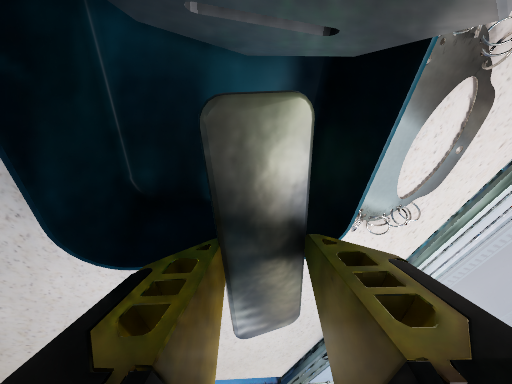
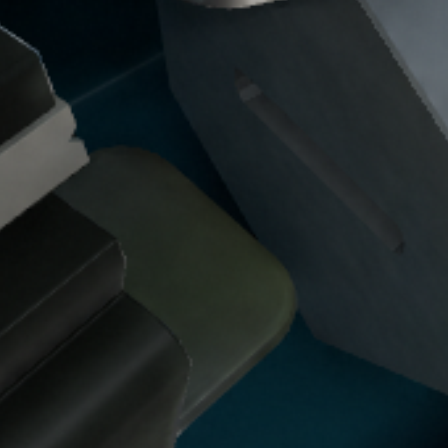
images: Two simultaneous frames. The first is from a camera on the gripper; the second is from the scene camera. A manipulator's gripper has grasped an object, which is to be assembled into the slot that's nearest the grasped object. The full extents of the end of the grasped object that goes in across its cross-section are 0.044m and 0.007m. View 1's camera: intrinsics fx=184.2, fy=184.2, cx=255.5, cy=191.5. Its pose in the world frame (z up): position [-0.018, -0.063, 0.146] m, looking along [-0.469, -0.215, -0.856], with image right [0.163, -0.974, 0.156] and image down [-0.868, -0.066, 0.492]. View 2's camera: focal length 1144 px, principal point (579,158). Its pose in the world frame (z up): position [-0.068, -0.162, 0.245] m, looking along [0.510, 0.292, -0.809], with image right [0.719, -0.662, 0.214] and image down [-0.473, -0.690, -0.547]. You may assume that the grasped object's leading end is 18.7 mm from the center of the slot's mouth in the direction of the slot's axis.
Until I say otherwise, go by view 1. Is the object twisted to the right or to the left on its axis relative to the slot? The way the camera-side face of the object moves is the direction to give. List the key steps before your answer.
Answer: Across its leading end, its midline runs from (207,93) to (302,89)
Matched to the slot, that would run from (208,93) to (305,89)
So it's rolled about 8° to the right
So: right

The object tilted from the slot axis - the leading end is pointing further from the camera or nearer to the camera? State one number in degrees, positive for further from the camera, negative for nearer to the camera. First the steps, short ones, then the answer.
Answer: Leading end at (258,91)
50 mm back along its center line: (263,215)
If it were straight, that would be at (246,210)
The difference has a component of 4.8 px nearer to the camera
At about 1.24 px/mm, that's 4.8 / 1.24 = 3.9 mm
Its tail end leans asin(3.9 / 50) = 4° that way, so its leading end points further from the camera
So: 4

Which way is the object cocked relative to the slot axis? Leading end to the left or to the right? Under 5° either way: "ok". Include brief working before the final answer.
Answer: Leading end at (258,91)
50 mm back along its center line: (263,215)
If it were straight, that would be at (246,210)
The difference has a component of 16.8 px to the right
At about 2.13 px/mm, that's 16.8 / 2.13 = 7.9 mm
Its tail end leans asin(7.9 / 50) = 9° that way, so its leading end points to the left
So: left
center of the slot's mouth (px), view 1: (265,20)
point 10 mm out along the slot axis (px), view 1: (261,61)
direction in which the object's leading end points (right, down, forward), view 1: [-0.05, -0.91, -0.41]
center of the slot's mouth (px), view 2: (315,159)
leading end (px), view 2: (224,215)
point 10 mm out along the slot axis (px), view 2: (268,189)
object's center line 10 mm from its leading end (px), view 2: (178,251)
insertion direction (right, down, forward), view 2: [0.68, -0.51, 0.53]
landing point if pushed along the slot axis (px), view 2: (315,158)
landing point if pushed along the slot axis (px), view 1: (265,20)

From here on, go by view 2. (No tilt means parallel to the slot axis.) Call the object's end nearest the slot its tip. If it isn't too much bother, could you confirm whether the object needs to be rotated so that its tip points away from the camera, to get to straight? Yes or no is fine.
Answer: No

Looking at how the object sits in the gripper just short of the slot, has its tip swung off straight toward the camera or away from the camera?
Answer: Its tip has swung 9° away from the camera.
